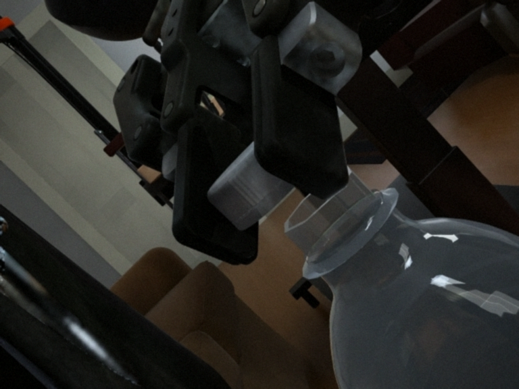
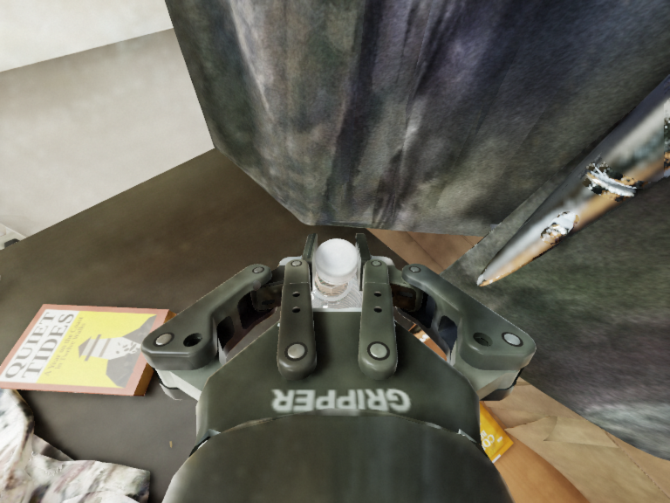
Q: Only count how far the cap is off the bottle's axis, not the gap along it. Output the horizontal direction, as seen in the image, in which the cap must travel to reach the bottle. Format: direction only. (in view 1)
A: right
